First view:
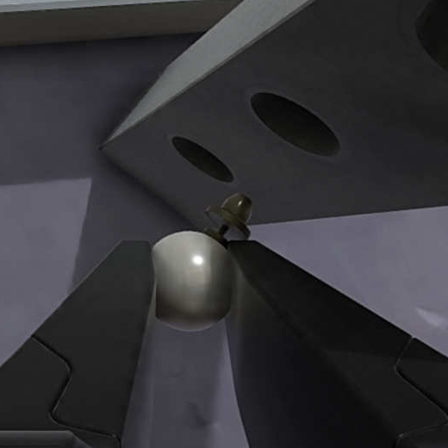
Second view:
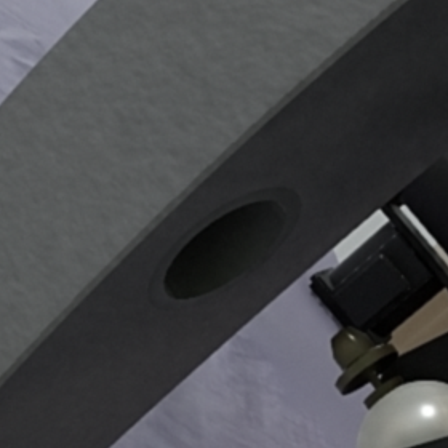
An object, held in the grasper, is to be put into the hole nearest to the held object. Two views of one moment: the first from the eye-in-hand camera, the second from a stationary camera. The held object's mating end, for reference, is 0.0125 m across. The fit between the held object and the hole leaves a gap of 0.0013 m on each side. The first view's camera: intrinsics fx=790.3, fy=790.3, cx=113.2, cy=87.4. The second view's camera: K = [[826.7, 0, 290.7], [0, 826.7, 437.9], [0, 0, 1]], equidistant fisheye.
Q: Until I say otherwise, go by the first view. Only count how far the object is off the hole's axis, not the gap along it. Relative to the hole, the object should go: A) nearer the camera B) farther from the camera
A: B
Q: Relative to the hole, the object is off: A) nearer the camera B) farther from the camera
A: A
